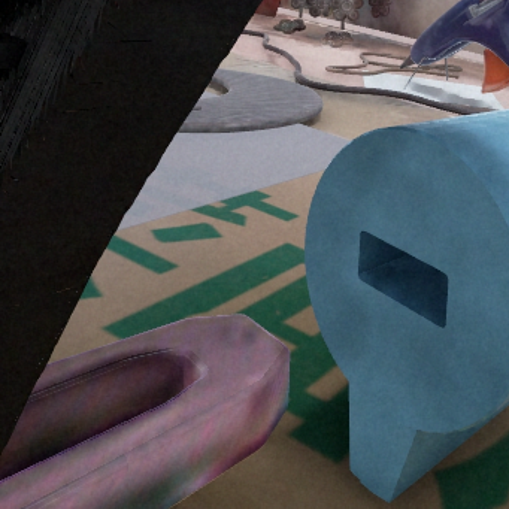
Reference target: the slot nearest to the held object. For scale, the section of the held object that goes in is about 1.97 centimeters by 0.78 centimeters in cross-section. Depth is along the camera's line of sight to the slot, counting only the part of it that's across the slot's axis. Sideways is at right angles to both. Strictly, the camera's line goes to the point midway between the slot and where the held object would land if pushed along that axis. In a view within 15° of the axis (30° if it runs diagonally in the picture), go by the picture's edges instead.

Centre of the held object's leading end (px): (267, 358)
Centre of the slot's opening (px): (400, 276)
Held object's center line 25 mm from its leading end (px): (42, 461)
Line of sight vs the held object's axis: 59 deg
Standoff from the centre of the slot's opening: 28.0 mm
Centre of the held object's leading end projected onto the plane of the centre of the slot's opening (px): (414, 290)

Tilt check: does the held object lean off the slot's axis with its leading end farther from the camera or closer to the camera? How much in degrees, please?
Closer, 2 deg

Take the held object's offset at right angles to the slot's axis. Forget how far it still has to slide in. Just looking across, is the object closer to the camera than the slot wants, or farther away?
closer

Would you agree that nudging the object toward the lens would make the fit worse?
Yes
